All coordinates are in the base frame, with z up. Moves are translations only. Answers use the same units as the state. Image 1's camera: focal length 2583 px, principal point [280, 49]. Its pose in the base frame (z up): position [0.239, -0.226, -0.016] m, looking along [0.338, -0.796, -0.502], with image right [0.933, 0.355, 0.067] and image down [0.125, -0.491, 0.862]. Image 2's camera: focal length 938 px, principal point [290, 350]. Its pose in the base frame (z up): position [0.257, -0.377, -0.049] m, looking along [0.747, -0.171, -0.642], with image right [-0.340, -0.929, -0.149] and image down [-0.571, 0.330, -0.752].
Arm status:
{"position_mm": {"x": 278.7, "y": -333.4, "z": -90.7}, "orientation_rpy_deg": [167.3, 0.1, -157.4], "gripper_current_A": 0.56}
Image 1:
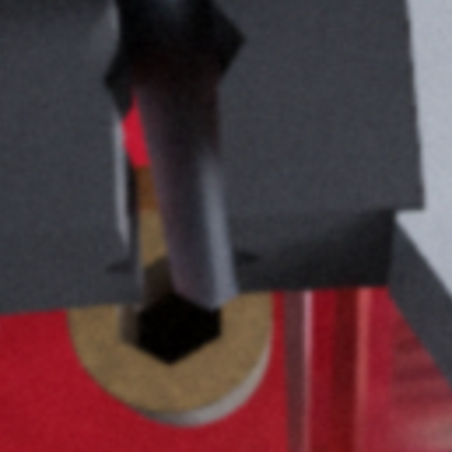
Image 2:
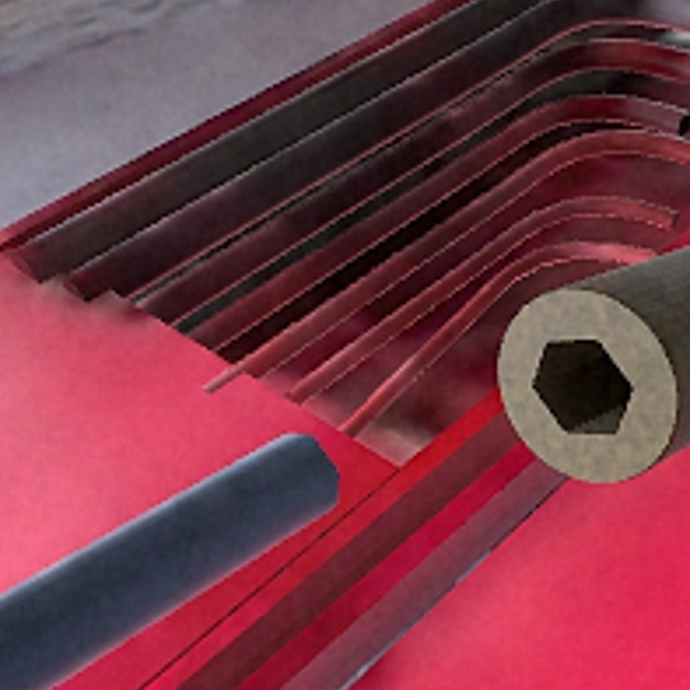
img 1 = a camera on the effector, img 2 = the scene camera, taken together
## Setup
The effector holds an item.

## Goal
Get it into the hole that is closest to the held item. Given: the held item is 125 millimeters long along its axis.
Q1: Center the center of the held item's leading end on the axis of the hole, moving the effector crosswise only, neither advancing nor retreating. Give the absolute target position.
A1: {"x": 275.0, "y": -335.2, "z": -90.0}
